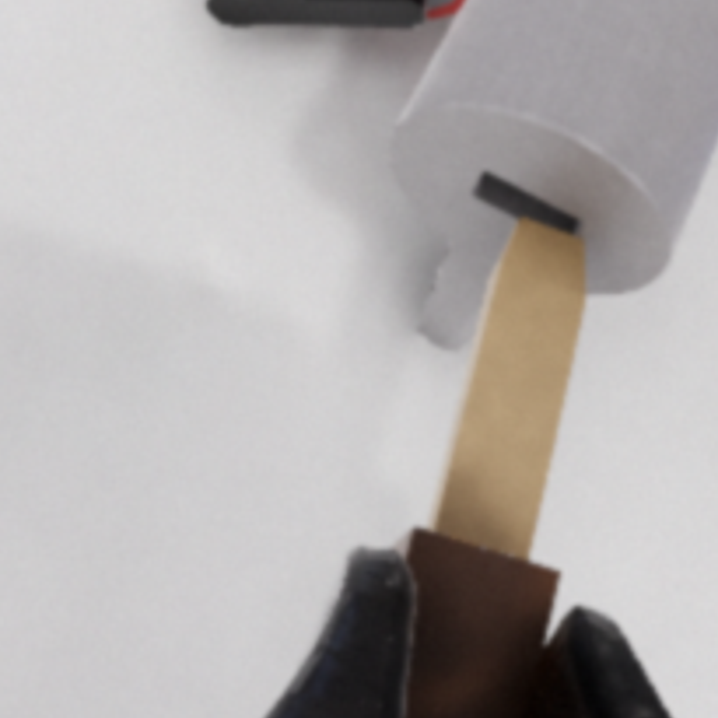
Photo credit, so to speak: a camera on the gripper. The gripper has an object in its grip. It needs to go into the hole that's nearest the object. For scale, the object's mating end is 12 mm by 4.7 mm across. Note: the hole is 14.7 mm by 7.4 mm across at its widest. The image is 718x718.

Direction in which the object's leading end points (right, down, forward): [0.25, -0.88, 0.40]
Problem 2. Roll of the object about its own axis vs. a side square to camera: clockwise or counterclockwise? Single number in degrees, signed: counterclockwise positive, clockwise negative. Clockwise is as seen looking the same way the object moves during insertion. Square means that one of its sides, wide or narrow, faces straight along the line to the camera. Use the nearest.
-14
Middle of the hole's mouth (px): (526, 208)
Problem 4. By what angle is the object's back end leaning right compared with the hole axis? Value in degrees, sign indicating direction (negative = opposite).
+10
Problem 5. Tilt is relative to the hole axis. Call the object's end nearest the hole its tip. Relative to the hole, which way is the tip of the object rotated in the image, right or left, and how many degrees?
Left, 10 degrees
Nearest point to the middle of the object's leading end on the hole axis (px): (523, 216)
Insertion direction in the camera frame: [0.42, -0.83, 0.36]
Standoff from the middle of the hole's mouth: 1.3 mm
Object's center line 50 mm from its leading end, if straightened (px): (391, 572)
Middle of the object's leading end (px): (551, 229)
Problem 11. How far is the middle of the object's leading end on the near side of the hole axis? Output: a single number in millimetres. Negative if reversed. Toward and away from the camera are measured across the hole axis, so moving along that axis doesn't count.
0.0
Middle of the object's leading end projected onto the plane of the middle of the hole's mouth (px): (554, 221)
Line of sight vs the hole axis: 60°
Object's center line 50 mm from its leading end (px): (464, 595)
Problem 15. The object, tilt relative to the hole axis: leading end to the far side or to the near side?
Far side
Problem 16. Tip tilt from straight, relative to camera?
2° away from the camera.
